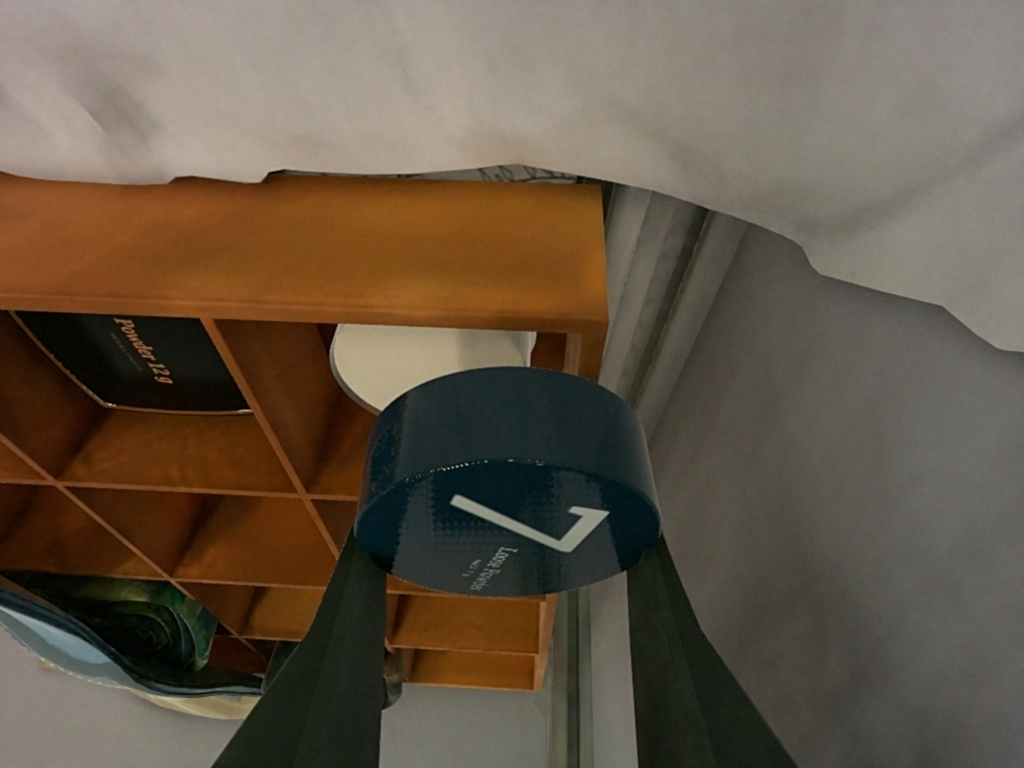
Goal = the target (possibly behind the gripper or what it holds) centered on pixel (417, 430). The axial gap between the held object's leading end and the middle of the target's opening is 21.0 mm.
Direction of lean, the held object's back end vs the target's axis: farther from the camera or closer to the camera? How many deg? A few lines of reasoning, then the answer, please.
If it were straight, the held object would be seen about 58° from end-on
It's seen about 57° from end-on
Its back end leans 58 - 57 = 1° closer to the camera, so its leading end points farther from the camera
Answer: Closer, 1°
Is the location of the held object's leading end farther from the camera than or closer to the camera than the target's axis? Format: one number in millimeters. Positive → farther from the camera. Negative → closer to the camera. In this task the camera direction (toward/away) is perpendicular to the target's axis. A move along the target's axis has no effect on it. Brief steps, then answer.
Leading end at [507, 455], target at [417, 430]
Gap along the axis ≈ 21.0 mm
Pushed straight in, it lands at [512, 379]
Its miss has a component of 62.2 px closer to the camera
Scale that way ≈ 2.33 px/mm
Offset = 62.2 / 2.33 = 26.7 mm
Answer: -26.7
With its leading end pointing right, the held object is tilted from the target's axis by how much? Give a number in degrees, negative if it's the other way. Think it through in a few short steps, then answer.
Leading end at [507, 455]
20 mm back along its center line: [508, 543]
If it were straight, that would be at [500, 543]
The difference has a component of 7.9 px right
At about 5.14 px/mm, that's 7.9 / 5.14 = 1.5 mm
Its back end leans asin(1.5 / 20) = 4° that way, so its leading end points left
Answer: -4
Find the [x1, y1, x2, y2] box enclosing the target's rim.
[208, 315, 585, 508]
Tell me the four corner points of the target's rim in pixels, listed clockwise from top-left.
[208, 315], [585, 332], [560, 508], [306, 494]
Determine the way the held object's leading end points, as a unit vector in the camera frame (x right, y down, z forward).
[-0.02, -0.77, 0.64]
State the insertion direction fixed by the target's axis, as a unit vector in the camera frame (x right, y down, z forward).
[0.06, -0.78, 0.63]
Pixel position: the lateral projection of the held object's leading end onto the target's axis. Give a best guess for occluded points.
[403, 500]
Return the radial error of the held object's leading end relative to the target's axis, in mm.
34.6 mm
